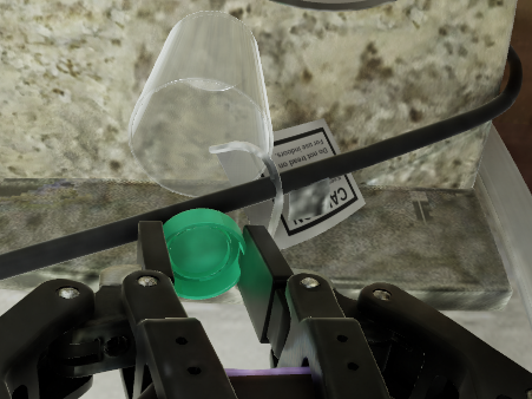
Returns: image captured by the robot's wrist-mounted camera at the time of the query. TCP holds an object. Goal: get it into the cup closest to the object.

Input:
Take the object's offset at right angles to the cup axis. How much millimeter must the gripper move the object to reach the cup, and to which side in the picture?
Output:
4 mm to the left
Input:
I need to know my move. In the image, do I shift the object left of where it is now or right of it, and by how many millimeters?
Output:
Left of it, 4 mm
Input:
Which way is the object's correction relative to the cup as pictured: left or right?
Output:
Left
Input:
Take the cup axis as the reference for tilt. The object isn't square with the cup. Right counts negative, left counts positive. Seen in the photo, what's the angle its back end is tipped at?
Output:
-11.6°
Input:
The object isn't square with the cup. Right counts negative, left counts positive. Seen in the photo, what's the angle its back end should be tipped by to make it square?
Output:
11.6°
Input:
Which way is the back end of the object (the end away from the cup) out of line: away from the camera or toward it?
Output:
Toward it
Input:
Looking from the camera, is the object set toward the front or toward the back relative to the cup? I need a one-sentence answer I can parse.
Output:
It is set toward the back.
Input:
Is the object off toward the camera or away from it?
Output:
away
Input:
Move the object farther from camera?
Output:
No
